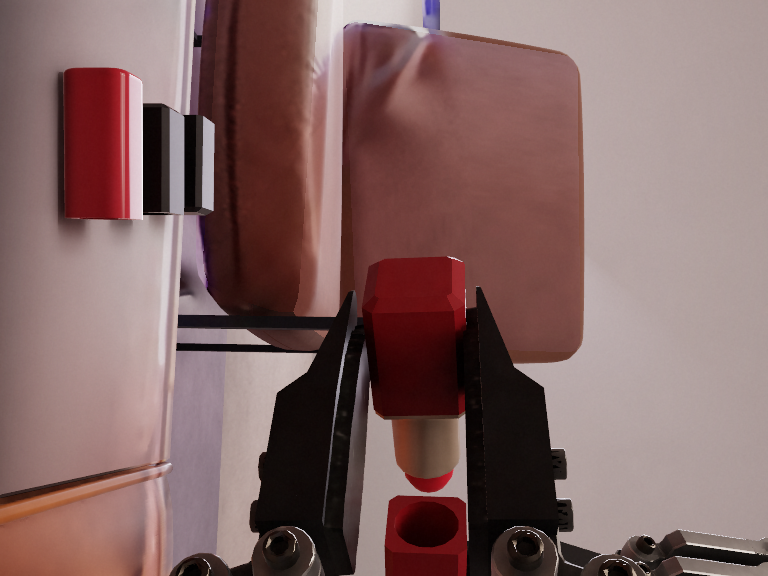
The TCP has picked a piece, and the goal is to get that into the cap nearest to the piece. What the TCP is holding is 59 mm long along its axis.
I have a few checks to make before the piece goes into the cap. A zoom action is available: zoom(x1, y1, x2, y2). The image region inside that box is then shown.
zoom(320, 186, 710, 576)
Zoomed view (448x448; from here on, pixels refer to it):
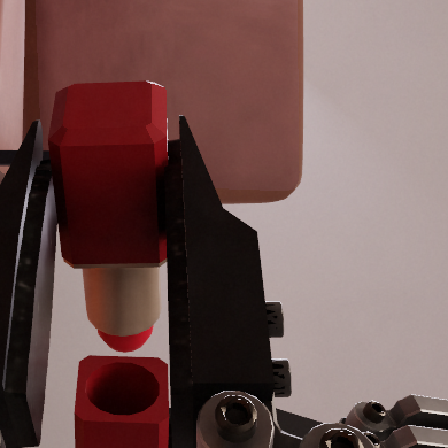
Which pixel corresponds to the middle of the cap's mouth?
(122, 387)
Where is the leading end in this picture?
(126, 341)
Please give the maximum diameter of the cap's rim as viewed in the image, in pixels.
74 px
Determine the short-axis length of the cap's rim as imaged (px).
53 px
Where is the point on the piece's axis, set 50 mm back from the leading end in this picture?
(111, 146)
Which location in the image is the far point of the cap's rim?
(122, 362)
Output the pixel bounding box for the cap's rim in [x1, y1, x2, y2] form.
[85, 362, 159, 415]
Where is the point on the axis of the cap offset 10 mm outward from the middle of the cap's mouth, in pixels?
(122, 353)
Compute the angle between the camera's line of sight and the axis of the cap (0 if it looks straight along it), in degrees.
47°
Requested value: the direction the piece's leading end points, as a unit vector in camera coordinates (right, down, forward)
[0.08, 0.84, 0.53]
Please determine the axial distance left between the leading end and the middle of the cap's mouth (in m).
0.017 m
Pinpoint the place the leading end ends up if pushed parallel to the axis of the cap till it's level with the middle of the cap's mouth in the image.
(126, 402)
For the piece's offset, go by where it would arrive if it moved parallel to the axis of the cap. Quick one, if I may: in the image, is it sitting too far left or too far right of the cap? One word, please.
right
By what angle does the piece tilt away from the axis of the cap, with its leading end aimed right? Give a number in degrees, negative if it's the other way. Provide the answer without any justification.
+3
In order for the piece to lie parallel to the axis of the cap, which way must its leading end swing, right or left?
left
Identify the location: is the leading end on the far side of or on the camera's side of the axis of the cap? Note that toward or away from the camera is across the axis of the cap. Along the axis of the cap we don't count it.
camera's side
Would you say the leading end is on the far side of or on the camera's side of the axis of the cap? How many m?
camera's side, 0.004 m
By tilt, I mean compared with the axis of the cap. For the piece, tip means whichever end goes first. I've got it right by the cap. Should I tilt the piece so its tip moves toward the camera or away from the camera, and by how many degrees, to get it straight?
Tip toward the camera, 5°
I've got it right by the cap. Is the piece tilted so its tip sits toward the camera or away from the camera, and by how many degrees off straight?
Tip away from the camera, 5°
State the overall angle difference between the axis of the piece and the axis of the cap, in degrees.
6°
